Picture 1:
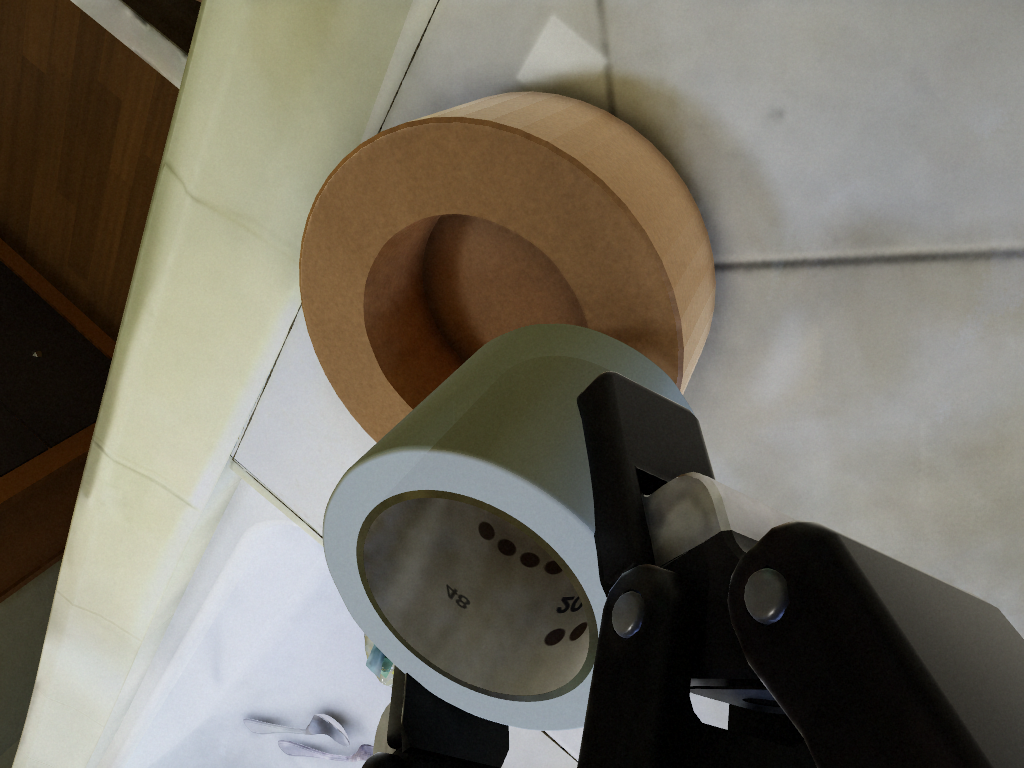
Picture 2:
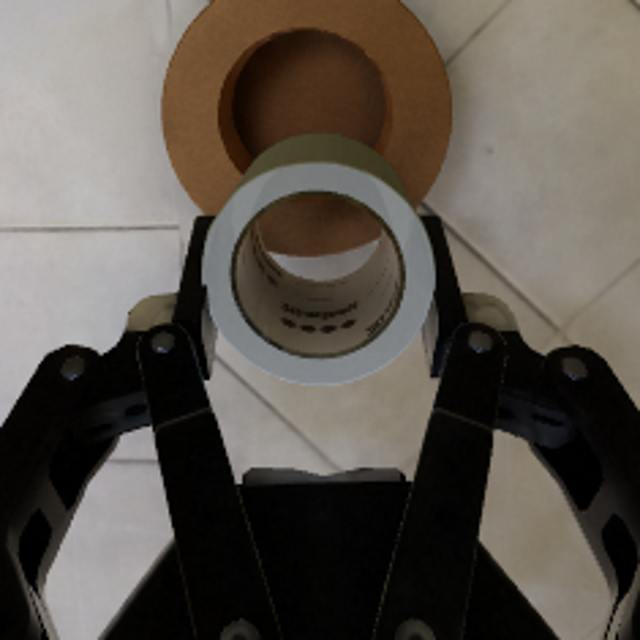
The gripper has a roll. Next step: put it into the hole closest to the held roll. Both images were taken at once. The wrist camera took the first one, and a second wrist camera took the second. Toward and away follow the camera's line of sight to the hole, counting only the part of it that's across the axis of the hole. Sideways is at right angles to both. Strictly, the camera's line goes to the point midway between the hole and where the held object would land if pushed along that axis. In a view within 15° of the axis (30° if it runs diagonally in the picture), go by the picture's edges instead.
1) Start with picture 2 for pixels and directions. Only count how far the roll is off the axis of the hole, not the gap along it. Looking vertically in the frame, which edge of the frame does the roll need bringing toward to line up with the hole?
The top edge

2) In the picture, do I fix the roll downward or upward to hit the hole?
Fix it upward in the picture.

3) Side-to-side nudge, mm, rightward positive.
-5.7 mm

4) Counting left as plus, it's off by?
-5.7 mm
